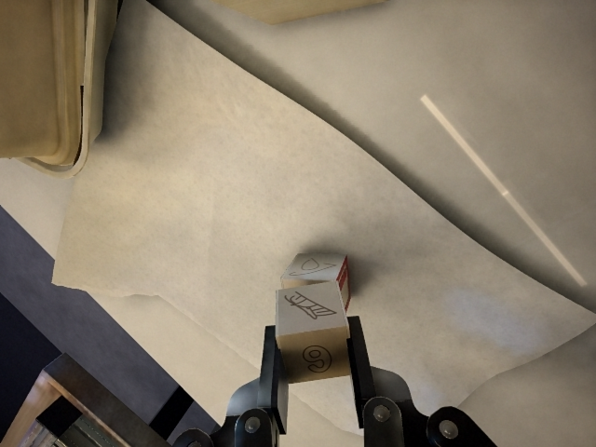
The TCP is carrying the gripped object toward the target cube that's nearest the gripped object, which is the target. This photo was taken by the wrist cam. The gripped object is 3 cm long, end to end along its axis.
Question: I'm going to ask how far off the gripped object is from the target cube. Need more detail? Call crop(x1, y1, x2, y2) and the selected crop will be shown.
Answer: crop(240, 210, 390, 360)
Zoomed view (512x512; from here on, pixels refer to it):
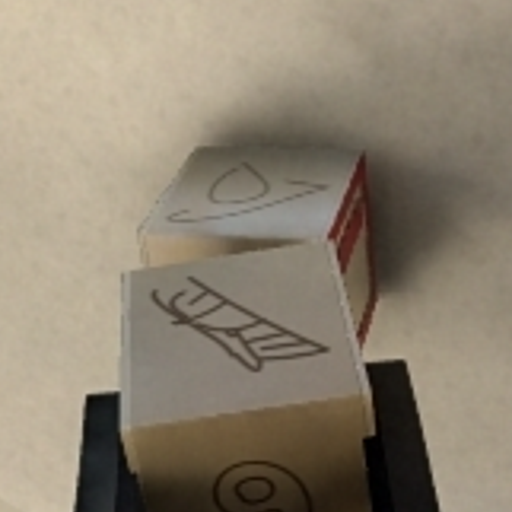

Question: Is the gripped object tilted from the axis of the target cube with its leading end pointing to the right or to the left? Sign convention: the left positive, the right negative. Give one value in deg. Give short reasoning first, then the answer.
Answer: Leading end at [241, 334]
20 mm back along its center line: [253, 439]
If it were straight, that would be at [198, 425]
The difference has a component of 56.5 px to the right
At about 7.84 px/mm, that's 56.5 / 7.84 = 7.2 mm
Its tail end leans asin(7.2 / 20) = 21° that way, so its leading end points to the left
Final answer: 21

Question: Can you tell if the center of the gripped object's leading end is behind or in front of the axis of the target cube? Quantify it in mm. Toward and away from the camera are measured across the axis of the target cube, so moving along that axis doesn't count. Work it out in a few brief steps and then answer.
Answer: Leading end at [241, 334], target cube at [240, 320]
Gap along the axis ≈ 7.8 mm
Pushed straight on, it lands at [255, 303]
Its miss has a component of 21.5 px toward the viewer
Scale that way ≈ 5.24 px/mm
Offset = 21.5 / 5.24 = 4.1 mm
Final answer: In front, 4.1 mm

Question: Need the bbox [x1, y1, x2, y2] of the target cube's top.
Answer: [136, 230, 345, 410]

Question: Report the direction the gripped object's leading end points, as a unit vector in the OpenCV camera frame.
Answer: [-0.05, -0.45, 0.89]

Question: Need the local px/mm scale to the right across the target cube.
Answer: 6.6

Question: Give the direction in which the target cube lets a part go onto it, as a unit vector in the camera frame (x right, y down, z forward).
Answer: [0.31, -0.37, 0.88]

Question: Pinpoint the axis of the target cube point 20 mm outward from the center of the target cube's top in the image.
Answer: [200, 404]

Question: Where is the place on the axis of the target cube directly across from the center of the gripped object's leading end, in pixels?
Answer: [226, 351]

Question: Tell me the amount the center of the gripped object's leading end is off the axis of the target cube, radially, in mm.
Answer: 4.2 mm
